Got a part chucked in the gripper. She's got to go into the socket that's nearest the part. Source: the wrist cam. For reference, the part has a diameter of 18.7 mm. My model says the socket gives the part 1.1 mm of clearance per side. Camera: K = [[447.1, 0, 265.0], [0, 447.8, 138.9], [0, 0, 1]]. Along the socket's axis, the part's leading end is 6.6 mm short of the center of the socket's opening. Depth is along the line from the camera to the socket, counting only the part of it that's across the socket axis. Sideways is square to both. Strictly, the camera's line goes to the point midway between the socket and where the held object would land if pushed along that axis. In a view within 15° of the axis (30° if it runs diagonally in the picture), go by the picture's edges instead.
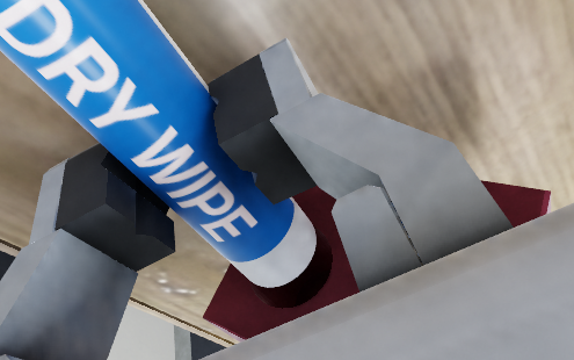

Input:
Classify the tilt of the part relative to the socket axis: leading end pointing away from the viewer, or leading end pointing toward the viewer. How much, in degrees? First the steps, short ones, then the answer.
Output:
Leading end at (278, 248)
50 mm back along its center line: (134, 89)
If it were straight, that would be at (140, 99)
The difference has a component of 12.1 px away from the viewer
At about 3.19 px/mm, that's 12.1 / 3.19 = 3.8 mm
Its rear end leans asin(3.8 / 50) = 4° that way, so its leading end points toward the viewer
=> toward, 4 deg
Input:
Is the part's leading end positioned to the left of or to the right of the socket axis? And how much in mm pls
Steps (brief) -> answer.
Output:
Leading end at (278, 248), socket at (289, 263)
Gap along the axis ≈ 6.6 mm
Pushed straight in, it lands at (290, 261)
Its miss has a component of 2.1 px to the right
Scale that way ≈ 4.35 px/mm
Offset = 2.1 / 4.35 = 0.5 mm
=> right, 0.5 mm
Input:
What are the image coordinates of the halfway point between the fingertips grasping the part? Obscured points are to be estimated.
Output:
(185, 124)
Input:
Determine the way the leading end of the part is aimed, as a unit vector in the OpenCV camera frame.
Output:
[0.46, 0.64, 0.61]
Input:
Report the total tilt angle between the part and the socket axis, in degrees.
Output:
4 deg
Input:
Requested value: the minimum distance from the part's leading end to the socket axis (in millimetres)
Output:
0.5 mm
